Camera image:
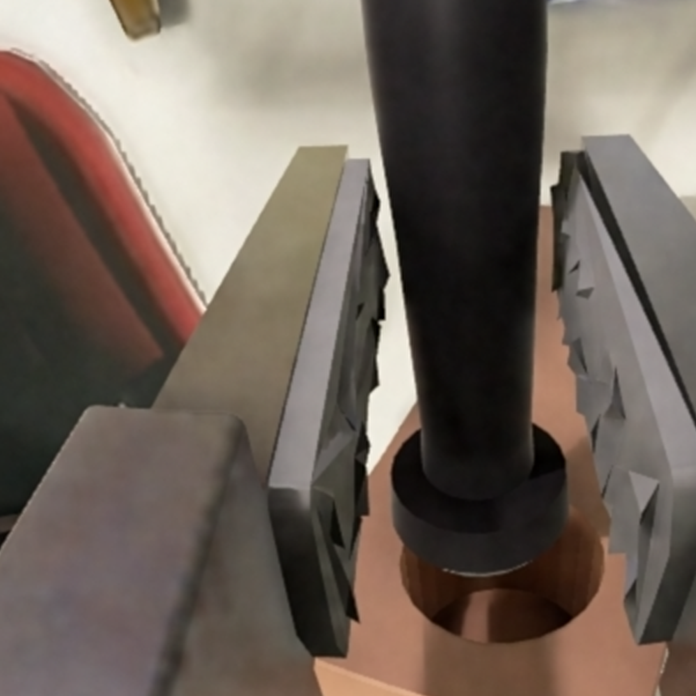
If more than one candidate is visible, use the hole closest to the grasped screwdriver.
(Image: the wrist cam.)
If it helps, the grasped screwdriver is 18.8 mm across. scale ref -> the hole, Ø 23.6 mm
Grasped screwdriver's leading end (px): (481, 519)
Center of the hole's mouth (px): (502, 559)
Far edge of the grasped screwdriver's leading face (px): (480, 462)
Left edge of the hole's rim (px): (399, 559)
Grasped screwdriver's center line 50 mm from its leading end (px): (456, 73)
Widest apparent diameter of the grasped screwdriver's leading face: 165 px
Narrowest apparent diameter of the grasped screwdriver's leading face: 120 px
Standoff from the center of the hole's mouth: 8.6 mm
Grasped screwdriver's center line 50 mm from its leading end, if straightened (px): (466, 78)
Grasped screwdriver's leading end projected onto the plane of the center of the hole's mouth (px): (482, 564)
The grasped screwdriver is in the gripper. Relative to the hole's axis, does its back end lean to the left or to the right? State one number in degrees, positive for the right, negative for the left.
-1
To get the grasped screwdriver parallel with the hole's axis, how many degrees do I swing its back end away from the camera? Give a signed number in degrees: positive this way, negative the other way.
-1
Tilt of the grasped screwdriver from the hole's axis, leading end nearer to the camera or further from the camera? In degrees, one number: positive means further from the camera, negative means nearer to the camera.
-1
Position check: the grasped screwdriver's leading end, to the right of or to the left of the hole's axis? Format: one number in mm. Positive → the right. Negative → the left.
-2.3
